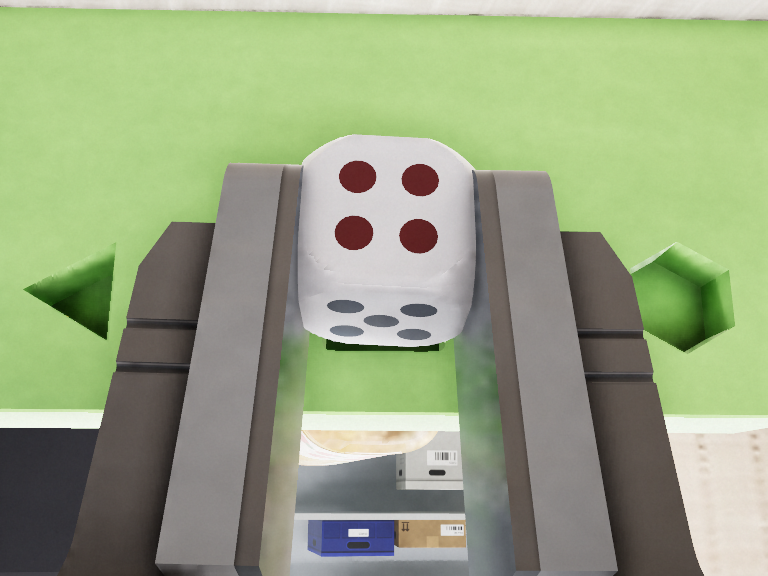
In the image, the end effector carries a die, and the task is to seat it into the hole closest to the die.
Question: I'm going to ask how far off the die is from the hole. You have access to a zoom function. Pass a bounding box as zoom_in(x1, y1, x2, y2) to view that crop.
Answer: zoom_in(270, 160, 640, 530)
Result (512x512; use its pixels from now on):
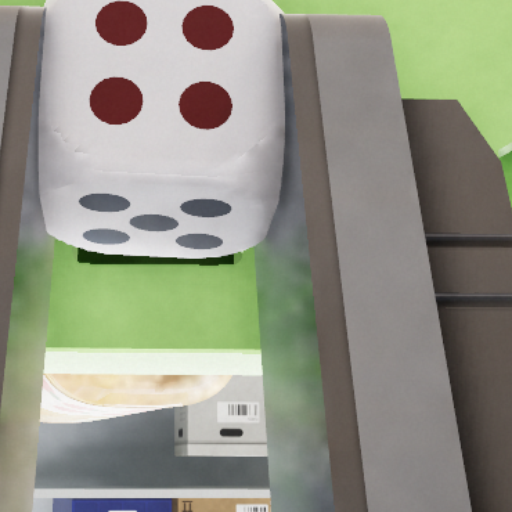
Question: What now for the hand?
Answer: Swing the die's rear end 8° down in the image, pivoting on its leading end. Twist it 2° counterclockwise, as seen from its rear end. Shift the die 0.0007 m right and 0.0048 m up in the image. Then slide it straight in.
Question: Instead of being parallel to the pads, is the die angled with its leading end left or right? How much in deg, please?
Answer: 0°
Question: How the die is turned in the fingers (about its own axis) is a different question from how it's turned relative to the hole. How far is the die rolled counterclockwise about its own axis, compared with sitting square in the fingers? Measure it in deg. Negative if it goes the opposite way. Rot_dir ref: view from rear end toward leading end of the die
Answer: -2
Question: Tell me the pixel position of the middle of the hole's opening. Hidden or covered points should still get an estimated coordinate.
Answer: (158, 184)
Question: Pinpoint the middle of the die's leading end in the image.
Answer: (155, 164)
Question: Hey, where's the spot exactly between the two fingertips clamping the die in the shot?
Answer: (159, 170)
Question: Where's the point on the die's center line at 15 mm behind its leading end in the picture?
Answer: (162, 75)
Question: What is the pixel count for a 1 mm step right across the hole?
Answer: 9.8
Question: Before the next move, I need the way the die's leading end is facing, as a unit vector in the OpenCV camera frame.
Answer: [-0.03, 0.38, 0.92]
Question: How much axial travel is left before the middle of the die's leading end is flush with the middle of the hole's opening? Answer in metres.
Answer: Hard to tell when looking along the axis: probably 0.0230 to 0.0350 m. A side view would help.
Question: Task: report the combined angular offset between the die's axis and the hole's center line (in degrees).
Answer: 8°
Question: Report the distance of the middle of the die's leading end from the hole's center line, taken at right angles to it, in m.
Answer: 0.0048 m
